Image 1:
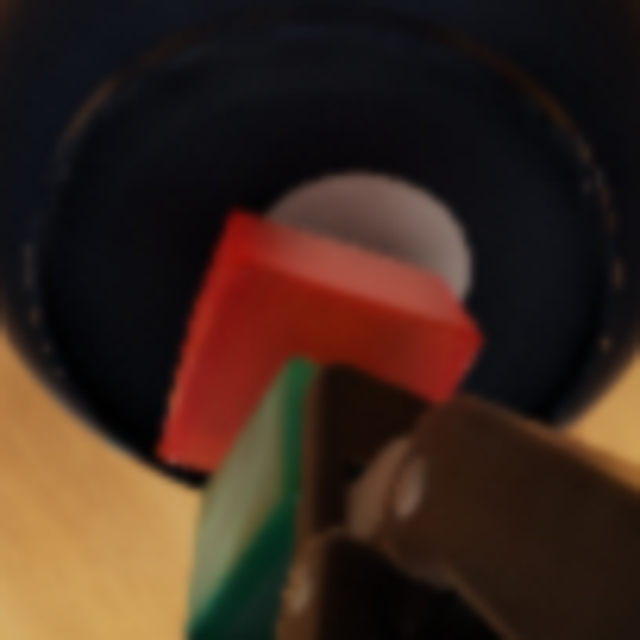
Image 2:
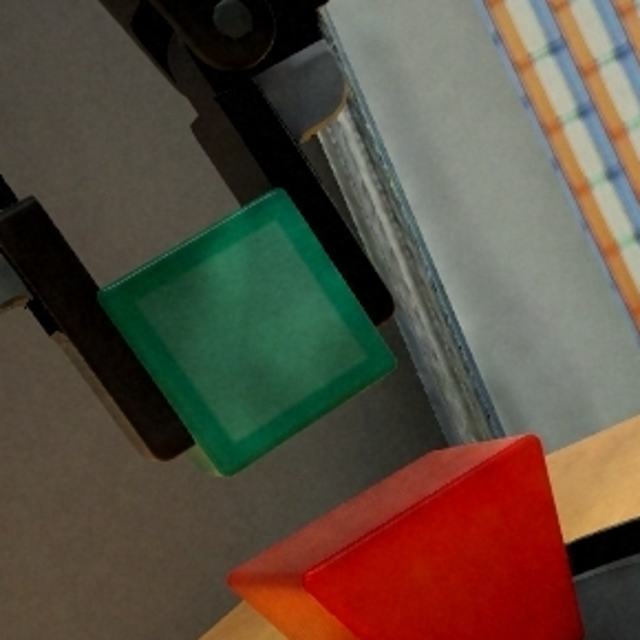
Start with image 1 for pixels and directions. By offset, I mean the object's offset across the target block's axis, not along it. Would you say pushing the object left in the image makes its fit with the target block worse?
No

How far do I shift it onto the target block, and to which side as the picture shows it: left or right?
2.8 mm to the left

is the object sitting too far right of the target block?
yes

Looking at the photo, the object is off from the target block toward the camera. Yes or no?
Yes

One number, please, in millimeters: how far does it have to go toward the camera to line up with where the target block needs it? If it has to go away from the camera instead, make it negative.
-2.5 mm

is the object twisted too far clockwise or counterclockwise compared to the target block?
clockwise

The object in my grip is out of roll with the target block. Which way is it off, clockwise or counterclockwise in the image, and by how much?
Clockwise, by 9°.

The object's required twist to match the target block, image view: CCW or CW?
CCW

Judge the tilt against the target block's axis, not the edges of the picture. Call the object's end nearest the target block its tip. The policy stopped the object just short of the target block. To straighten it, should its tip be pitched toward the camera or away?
Its tip should be pitched toward the camera.

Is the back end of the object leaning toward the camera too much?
Yes

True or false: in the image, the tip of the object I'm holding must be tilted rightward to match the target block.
True

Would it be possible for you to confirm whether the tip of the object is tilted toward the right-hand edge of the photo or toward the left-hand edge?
It is tilted toward the left-hand edge.

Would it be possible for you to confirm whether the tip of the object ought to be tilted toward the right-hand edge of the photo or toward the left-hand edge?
It ought to be tilted toward the right-hand edge.
